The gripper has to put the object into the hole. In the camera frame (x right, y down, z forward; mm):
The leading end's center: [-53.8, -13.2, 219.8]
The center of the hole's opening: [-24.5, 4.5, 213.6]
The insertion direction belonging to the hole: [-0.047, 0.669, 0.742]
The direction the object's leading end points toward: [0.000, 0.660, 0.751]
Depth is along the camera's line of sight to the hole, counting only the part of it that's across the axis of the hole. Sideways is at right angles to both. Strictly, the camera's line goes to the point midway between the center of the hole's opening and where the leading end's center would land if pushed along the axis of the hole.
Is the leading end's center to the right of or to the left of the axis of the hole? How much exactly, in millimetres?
25.3 mm left
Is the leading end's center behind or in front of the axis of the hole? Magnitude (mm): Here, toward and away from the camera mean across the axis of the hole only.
23.1 mm behind
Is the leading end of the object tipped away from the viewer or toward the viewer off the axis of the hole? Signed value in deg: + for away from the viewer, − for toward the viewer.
0
